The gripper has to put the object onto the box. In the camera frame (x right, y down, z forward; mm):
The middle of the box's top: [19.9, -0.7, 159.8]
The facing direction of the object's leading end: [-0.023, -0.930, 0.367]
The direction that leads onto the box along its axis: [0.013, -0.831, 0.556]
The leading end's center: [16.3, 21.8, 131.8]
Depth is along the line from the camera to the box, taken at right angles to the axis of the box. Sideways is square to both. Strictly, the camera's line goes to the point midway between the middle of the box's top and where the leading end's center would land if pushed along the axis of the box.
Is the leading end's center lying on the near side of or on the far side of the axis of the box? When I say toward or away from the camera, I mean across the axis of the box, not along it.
near side
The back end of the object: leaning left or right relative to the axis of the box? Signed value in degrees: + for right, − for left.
0
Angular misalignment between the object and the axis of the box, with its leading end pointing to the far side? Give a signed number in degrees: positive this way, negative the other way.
-12
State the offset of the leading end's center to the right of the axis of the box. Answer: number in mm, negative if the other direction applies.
-1.7
